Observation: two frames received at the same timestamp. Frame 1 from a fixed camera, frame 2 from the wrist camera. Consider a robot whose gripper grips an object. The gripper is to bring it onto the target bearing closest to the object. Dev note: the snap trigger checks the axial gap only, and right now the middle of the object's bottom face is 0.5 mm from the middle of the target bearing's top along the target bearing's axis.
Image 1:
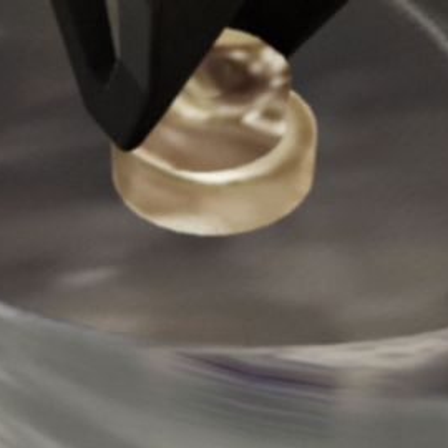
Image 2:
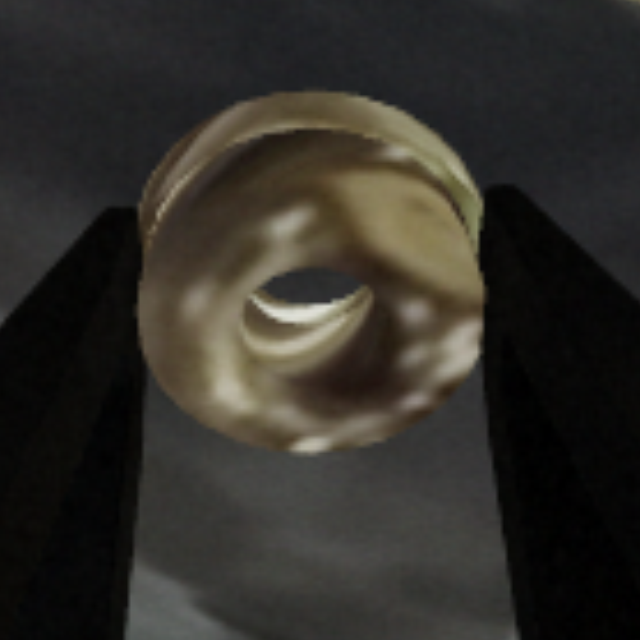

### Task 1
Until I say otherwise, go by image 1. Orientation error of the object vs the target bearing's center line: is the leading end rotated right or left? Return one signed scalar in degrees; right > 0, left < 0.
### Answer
-1
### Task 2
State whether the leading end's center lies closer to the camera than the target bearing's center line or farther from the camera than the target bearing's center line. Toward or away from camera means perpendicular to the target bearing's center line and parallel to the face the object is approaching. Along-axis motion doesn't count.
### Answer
Farther
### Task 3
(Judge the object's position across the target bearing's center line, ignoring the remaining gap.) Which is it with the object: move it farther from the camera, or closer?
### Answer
Move it closer to the camera, 2.9 mm.
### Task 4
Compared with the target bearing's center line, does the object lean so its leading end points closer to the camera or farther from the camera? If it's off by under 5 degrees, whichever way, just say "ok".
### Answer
ok
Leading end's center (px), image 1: [200, 118]
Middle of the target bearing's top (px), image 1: [212, 128]
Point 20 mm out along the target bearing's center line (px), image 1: [213, 42]
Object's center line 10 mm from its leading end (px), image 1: [201, 76]
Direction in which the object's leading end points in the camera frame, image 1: [0.06, 0.71, 0.70]
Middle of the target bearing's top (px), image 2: [312, 297]
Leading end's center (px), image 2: [310, 271]
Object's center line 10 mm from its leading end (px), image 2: [312, 326]
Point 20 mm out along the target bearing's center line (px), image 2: [315, 415]
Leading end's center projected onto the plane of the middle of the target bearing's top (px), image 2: [310, 268]
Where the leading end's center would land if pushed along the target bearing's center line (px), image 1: [200, 120]
